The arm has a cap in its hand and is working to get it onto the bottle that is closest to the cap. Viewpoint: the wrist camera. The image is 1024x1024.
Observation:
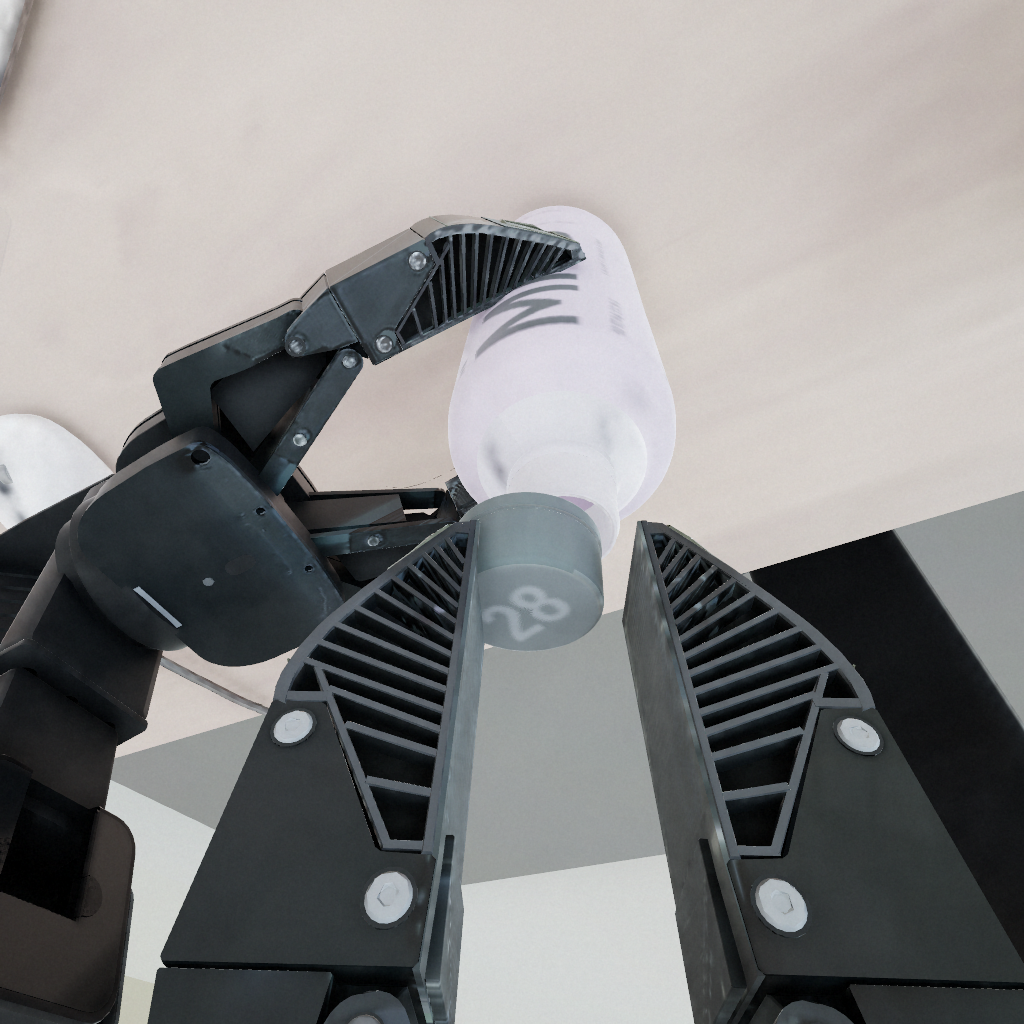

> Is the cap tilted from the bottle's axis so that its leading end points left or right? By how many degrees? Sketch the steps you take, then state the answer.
Leading end at [526, 544]
10 mm back along its center line: [526, 582]
If it were straight, that would be at [525, 579]
The difference has a component of 1.0 px right
At about 5.1 px/mm, that's 1.0 / 5.1 = 0.2 mm
Its rear end leans asin(0.2 / 10) = 1° that way, so its leading end points left
Final answer: 1° left
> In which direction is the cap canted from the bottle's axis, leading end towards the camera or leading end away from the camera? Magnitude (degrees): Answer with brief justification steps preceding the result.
If it were straight, the cap would be seen about 43° from end-on
It's seen about 48° from end-on
Its rear end leans 48 - 43 = 5° away from the camera, so its leading end points towards the camera
Final answer: 5° towards
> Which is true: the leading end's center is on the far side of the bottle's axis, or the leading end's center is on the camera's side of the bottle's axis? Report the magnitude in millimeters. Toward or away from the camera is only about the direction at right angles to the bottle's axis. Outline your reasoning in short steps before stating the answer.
Leading end at [526, 544], bottle at [562, 534]
Gap along the axis ≈ 7.6 mm
Pushed straight on, it lands at [527, 520]
Its miss has a component of 13.9 px towards the camera
Scale that way ≈ 3.4 px/mm
Offset = 13.9 / 3.4 = 4.1 mm
Final answer: 4.1 mm to the camera's side
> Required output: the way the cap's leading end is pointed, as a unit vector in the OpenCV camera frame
[0.03, -0.71, 0.71]
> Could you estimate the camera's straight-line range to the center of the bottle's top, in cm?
13.1 cm
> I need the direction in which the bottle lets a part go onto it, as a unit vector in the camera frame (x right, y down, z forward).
[0.05, -0.64, 0.76]
